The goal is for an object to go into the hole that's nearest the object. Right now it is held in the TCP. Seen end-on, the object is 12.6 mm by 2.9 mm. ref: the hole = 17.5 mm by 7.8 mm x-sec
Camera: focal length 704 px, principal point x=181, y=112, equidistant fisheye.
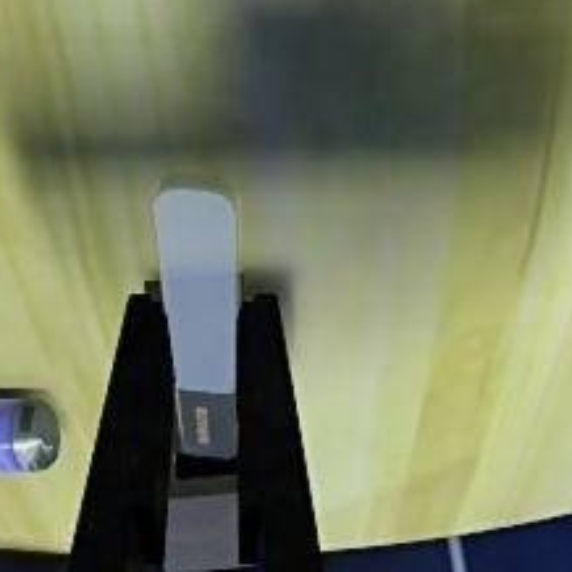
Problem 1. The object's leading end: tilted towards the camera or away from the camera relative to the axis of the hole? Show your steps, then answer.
If it were straight, the object would be seen about 33° from end-on
It's seen about 25° from end-on
Its back end leans 33 - 25 = 8° towards the camera, so its leading end points away from the camera
So: away
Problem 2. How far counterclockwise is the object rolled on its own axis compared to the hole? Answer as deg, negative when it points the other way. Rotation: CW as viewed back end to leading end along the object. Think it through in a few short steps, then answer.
Across its leading end, its midline runs from x=183, y=449 to x=235, y=454
Matched to the hole, that would run from x=183, y=453 to x=235, y=449
So it's rolled about 12° clockwise
So: -12
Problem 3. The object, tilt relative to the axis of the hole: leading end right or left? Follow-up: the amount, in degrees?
1 degree left
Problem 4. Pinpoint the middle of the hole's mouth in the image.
x=211, y=463
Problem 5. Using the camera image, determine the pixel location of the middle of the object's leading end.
x=209, y=451
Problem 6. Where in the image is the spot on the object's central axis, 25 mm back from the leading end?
x=207, y=402
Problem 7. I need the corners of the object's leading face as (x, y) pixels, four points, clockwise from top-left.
x=184, y=443, x=236, y=449, x=235, y=459, x=182, y=454
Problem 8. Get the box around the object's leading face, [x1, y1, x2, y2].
[182, 443, 236, 459]
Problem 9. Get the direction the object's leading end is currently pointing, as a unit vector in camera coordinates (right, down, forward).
[0.05, 0.79, 0.61]
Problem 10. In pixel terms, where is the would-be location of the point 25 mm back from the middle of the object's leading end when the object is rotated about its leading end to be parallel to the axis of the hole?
x=203, y=389
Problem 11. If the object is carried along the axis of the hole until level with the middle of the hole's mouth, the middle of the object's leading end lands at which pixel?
x=210, y=462
